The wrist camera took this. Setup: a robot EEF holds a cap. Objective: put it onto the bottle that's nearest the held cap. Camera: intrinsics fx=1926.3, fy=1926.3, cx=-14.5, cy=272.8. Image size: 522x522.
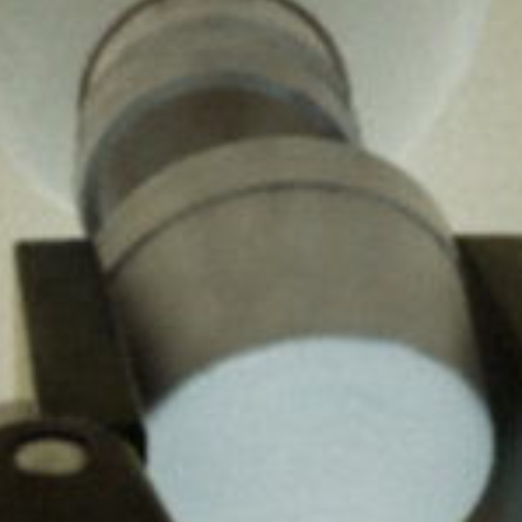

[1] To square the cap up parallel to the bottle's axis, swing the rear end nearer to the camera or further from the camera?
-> Nearer

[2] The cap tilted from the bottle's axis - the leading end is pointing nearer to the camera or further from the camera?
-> Nearer

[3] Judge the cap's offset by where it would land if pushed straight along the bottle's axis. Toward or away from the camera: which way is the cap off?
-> Away from the camera

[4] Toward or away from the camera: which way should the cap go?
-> Toward the camera

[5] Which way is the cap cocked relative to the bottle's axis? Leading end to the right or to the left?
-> Left

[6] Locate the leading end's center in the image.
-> [265, 287]

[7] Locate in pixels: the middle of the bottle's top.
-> [221, 200]

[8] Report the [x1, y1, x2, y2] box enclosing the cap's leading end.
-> [79, 134, 454, 423]

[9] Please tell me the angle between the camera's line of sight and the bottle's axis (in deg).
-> 25.8

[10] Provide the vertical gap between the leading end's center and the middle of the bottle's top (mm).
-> 8

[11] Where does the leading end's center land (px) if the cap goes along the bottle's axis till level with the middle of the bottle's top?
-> [261, 247]

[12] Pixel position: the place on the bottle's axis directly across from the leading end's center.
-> [224, 239]
